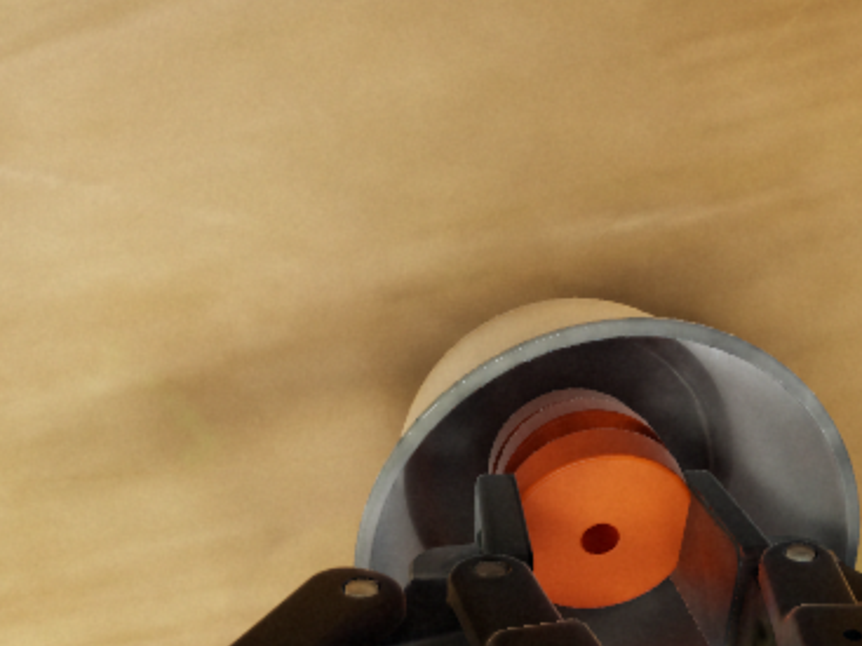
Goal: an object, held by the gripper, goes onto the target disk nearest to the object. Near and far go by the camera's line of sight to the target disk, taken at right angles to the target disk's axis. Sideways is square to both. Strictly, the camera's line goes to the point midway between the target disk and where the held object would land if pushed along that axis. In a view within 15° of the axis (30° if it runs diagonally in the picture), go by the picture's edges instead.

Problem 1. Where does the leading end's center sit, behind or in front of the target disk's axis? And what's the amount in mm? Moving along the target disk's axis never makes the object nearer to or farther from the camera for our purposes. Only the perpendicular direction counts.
0.2 mm in front

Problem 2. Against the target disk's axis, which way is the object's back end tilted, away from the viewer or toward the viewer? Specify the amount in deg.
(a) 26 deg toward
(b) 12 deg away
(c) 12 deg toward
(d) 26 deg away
b

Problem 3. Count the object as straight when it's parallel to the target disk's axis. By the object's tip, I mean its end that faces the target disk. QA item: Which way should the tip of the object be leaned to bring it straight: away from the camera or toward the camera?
The tip should be leaned 12° away from the camera.

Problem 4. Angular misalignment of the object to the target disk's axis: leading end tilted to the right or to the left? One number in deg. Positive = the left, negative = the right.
-6

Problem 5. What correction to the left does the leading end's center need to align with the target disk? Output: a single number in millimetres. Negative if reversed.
0.0

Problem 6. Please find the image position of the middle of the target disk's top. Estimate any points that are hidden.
(589, 498)

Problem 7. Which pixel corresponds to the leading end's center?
(593, 506)

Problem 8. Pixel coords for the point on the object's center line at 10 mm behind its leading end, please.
(602, 537)

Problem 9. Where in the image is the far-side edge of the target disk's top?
(623, 570)

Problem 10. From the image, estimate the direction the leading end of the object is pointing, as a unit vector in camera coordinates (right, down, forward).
[0.03, -0.36, 0.93]

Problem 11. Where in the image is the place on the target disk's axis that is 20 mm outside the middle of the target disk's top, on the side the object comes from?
(608, 539)

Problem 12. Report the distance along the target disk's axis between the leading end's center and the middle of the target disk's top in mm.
4.7 mm

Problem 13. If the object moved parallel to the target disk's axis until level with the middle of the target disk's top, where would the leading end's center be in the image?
(589, 497)
